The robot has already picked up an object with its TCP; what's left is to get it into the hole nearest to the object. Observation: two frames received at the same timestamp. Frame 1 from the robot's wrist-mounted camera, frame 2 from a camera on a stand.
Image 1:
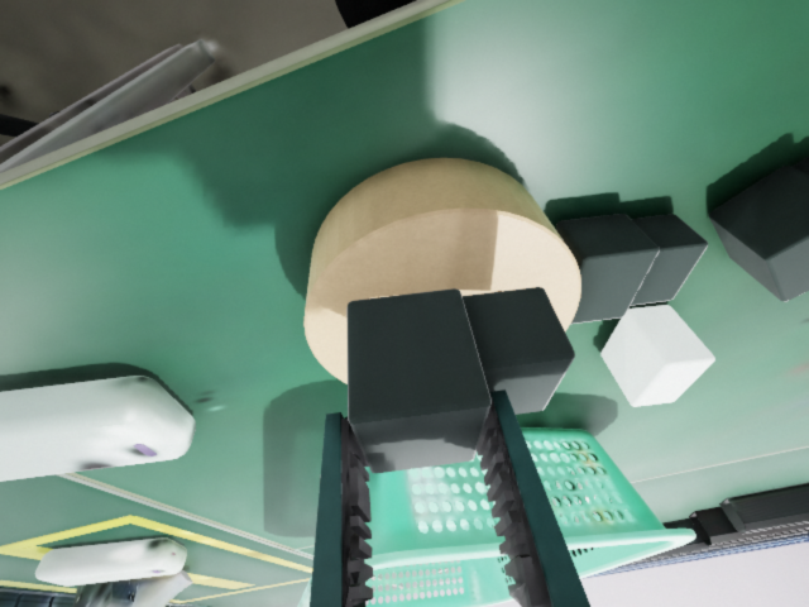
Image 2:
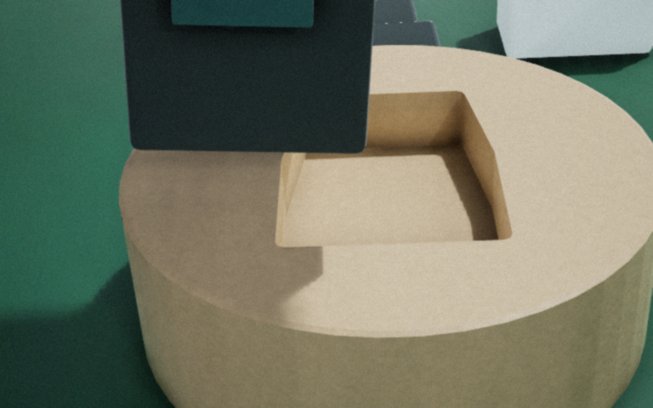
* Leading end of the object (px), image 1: (445, 331)
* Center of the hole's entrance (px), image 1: (443, 329)
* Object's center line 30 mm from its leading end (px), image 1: (463, 412)
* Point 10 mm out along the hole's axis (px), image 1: (447, 347)
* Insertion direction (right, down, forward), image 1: [-0.10, -0.71, 0.70]
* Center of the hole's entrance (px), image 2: (387, 160)
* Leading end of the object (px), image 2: (252, 81)
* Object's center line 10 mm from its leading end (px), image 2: (252, 39)
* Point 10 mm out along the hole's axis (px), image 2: (387, 123)
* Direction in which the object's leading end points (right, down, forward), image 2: [-0.03, 0.83, 0.55]
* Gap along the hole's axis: 24.8 mm
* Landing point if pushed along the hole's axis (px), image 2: (261, 178)
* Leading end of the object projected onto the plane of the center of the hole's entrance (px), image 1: (433, 284)

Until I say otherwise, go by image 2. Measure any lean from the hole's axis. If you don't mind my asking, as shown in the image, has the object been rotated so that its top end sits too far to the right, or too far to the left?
Its top end sits 4.7° too far to the right.

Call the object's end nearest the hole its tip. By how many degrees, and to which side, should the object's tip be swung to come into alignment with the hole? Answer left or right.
4.7 degrees, right

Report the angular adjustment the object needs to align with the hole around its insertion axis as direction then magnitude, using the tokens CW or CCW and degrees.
CW 1.9

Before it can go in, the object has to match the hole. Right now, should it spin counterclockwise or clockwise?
clockwise

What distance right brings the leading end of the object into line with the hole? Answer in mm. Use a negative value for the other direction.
29.2

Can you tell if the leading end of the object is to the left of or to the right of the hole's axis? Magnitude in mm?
Left, 29.2 mm

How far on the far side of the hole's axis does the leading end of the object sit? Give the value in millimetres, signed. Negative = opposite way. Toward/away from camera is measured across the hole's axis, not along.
-4.3

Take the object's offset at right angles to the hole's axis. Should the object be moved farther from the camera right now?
Yes

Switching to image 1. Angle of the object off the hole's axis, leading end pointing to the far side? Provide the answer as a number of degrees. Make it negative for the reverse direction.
-4.7

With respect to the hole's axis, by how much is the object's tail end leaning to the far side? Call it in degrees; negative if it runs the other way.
4.7

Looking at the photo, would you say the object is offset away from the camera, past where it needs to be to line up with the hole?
No

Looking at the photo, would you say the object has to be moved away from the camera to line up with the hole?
Yes
